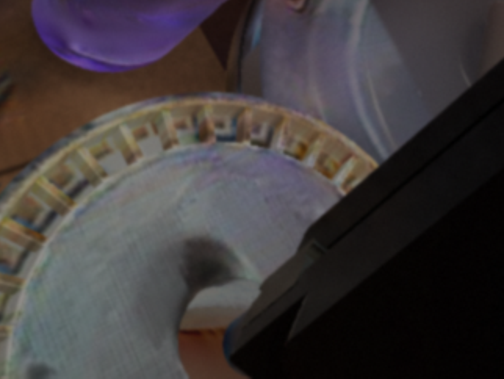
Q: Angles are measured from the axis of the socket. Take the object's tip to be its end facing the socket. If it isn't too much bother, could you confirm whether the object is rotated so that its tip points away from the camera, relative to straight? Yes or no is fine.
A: No
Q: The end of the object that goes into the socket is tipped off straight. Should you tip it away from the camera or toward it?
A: away
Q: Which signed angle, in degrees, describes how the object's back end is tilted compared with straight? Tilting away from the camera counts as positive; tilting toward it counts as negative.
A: +12°
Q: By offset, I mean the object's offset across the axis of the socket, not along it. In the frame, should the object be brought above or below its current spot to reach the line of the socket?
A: Above
